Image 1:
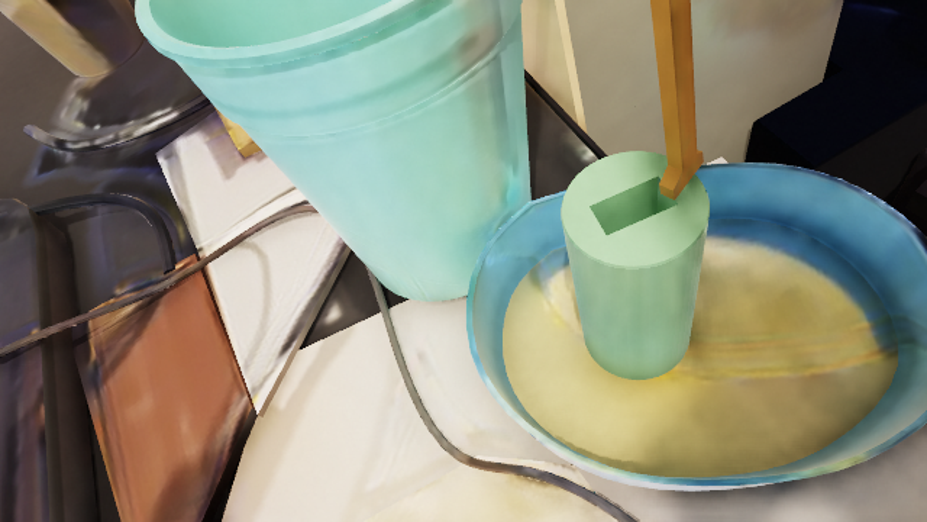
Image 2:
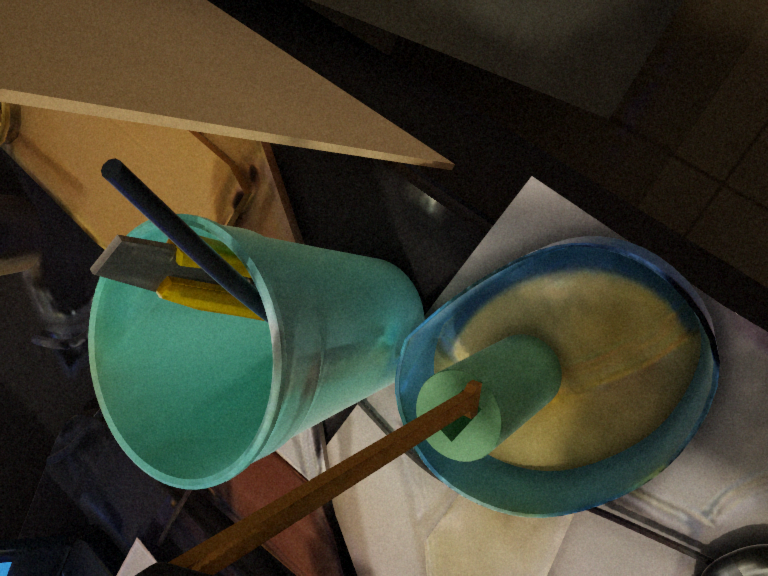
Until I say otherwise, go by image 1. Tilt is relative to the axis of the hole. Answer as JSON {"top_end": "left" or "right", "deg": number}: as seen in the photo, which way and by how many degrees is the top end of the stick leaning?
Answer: {"top_end": "left", "deg": 6}

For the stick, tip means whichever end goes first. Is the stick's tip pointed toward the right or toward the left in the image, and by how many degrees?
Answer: Toward the right, 6°

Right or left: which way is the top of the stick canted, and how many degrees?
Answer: Left, 6 degrees

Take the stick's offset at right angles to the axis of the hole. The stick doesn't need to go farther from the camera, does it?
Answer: No, it doesn't.

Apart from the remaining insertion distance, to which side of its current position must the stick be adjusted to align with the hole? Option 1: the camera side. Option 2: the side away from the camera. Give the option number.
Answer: 1

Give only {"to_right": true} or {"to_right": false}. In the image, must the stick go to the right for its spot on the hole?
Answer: {"to_right": false}

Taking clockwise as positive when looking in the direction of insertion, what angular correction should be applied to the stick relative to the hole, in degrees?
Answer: 29°

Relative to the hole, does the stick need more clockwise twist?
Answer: Yes.
